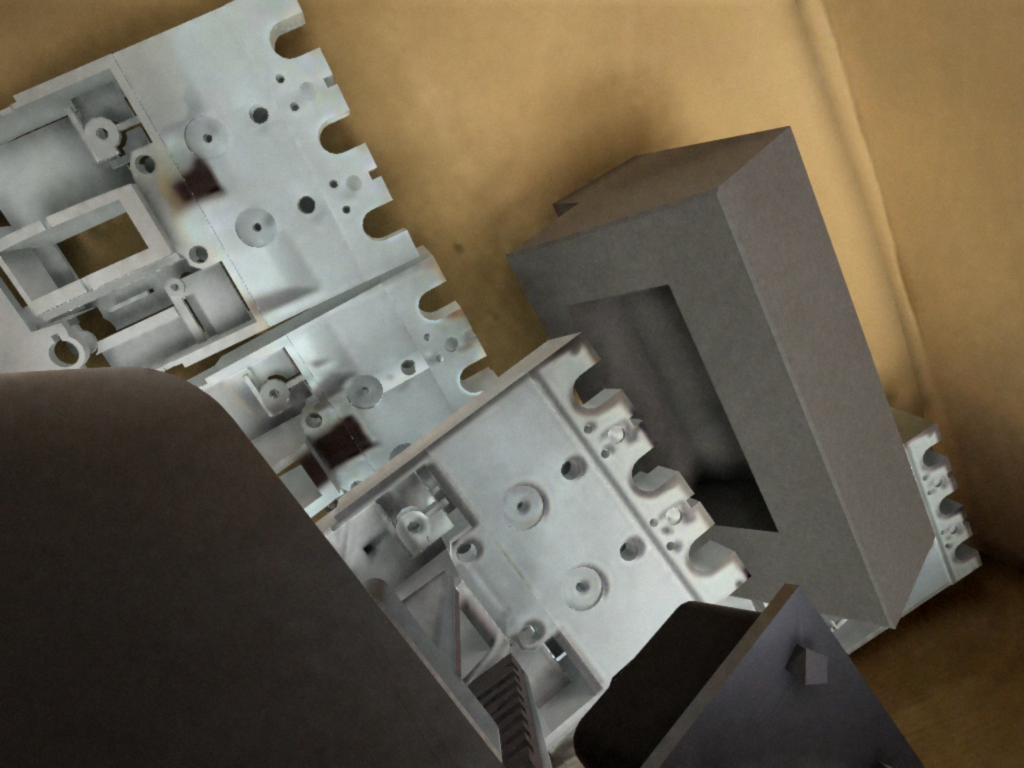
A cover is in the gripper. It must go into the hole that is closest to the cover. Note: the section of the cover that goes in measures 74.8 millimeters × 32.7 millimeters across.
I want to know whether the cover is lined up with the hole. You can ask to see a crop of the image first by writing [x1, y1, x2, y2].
[360, 90, 970, 700]
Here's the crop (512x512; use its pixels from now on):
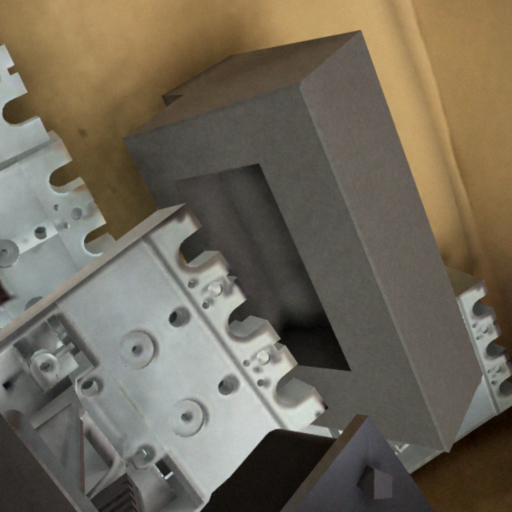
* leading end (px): (237, 302)
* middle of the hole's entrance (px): (261, 275)
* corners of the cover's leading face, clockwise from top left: (157, 210), (186, 203), (328, 407), (279, 382)
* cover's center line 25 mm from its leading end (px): (176, 351)
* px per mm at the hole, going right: 3.1
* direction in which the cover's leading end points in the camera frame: [0.79, -0.59, 0.16]
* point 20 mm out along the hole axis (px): (229, 312)
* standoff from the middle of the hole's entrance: 15.1 mm
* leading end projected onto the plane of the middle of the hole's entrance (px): (261, 275)

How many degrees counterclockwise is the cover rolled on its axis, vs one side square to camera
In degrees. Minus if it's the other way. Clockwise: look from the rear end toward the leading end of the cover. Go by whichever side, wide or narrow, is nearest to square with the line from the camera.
-18

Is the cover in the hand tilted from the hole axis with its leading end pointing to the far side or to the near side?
near side

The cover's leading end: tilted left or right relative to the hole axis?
right

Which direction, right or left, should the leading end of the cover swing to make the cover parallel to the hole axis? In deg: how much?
left, 10 degrees

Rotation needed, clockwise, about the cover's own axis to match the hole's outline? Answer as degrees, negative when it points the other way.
14

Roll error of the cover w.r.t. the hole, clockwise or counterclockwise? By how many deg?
counterclockwise, 14 degrees
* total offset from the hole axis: 0.3 mm
